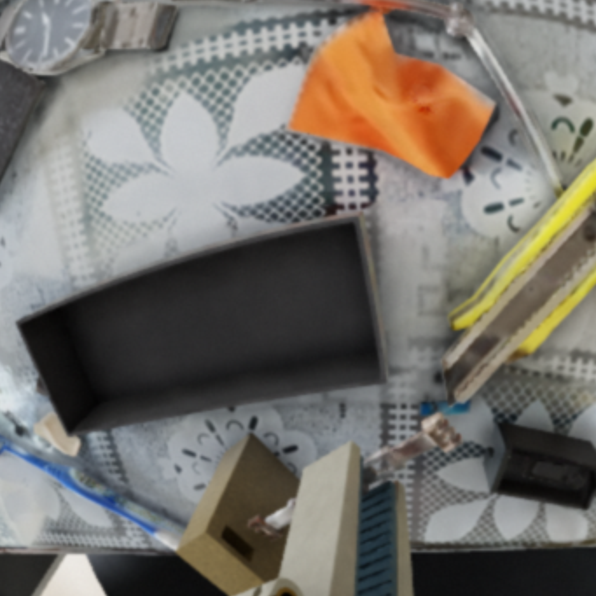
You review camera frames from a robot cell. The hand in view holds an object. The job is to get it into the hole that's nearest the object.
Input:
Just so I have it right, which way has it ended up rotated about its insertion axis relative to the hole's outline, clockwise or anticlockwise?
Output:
Anticlockwise
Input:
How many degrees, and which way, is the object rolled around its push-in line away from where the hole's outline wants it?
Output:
13.2° counterclockwise.
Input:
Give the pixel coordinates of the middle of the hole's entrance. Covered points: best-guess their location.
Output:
(238, 543)
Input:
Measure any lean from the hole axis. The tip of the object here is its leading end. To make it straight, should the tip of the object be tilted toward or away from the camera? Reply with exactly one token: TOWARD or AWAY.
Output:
TOWARD
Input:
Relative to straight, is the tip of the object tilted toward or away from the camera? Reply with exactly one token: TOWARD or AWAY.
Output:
AWAY
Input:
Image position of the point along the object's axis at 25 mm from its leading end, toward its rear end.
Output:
(308, 505)
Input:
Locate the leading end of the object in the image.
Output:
(260, 531)
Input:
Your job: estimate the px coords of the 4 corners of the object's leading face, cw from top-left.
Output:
(248, 519), (272, 534), (271, 542), (246, 527)
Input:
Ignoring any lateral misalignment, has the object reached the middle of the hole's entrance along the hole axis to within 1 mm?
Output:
No
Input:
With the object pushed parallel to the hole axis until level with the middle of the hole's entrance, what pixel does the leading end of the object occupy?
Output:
(239, 543)
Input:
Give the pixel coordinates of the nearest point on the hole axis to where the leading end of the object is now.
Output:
(258, 531)
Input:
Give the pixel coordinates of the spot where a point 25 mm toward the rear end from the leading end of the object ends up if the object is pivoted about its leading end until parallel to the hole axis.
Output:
(310, 501)
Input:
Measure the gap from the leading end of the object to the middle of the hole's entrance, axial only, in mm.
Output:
11.5 mm
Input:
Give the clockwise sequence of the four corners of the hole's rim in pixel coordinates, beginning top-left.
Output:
(225, 524), (254, 549), (250, 562), (220, 537)
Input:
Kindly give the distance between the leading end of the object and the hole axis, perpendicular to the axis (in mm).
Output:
1.0 mm
